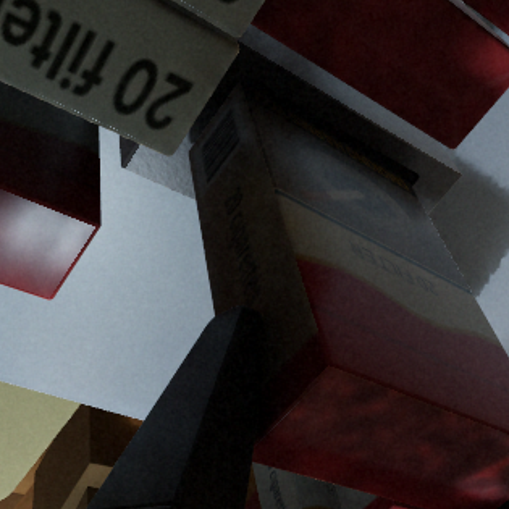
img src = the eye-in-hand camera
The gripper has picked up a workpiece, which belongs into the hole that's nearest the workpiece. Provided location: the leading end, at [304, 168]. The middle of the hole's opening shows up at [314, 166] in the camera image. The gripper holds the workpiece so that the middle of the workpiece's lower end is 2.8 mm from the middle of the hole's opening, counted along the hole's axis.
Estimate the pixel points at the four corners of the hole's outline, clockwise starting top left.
[248, 76], [421, 175], [367, 238], [195, 155]
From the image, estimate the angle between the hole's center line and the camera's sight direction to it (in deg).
35
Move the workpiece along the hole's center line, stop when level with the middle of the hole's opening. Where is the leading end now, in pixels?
[302, 162]
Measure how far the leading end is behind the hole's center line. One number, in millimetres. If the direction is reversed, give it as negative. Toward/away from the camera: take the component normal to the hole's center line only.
-2.6
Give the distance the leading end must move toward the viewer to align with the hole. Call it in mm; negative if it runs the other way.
-2.6
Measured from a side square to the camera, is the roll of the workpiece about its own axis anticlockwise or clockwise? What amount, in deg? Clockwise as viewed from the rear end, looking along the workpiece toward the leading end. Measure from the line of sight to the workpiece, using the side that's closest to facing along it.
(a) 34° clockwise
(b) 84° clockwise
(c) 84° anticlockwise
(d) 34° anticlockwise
d
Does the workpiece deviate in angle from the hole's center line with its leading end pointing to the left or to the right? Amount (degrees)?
1° right
